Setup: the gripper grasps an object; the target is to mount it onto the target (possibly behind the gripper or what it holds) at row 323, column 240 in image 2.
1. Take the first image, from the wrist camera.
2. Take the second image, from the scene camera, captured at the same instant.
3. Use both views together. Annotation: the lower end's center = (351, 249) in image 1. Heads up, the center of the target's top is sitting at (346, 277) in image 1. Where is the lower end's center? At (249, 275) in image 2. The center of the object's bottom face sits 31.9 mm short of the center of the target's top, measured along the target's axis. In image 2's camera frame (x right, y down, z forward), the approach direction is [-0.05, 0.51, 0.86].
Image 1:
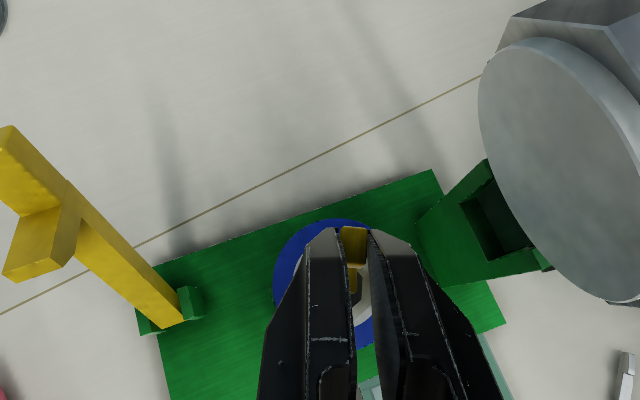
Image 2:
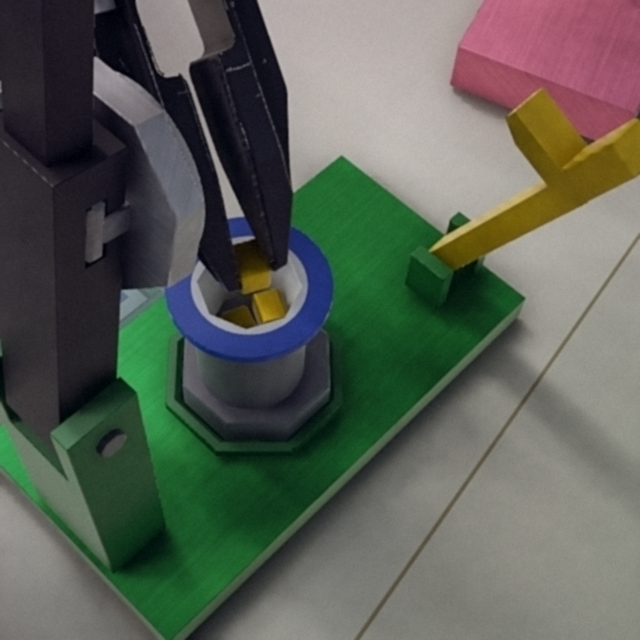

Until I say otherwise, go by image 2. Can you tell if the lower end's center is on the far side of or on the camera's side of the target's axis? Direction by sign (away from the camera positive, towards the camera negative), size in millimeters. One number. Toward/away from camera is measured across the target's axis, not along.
-5.0

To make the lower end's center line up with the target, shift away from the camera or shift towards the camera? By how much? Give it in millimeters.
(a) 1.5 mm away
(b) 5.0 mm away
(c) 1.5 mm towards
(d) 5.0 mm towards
b

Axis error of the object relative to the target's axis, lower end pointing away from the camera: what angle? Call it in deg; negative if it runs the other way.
+0.4

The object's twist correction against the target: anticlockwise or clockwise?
The twist correction is anticlockwise.

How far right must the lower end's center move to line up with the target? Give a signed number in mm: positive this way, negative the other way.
-2.7

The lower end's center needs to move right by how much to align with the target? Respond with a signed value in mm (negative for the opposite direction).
-2.7

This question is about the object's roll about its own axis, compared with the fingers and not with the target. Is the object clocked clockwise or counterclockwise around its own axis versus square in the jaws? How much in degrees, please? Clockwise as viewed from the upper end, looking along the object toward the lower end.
clockwise, 6.9°
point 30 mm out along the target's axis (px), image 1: (353, 269)
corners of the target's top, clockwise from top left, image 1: (336, 263), (357, 263), (357, 293), (336, 292)
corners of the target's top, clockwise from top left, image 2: (219, 312), (245, 302), (262, 333), (235, 344)
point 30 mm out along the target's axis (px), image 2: (238, 262)
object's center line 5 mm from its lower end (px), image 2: (249, 263)
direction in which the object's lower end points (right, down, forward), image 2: [-0.05, 0.50, 0.86]
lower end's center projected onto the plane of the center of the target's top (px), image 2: (250, 338)
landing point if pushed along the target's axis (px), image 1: (345, 263)
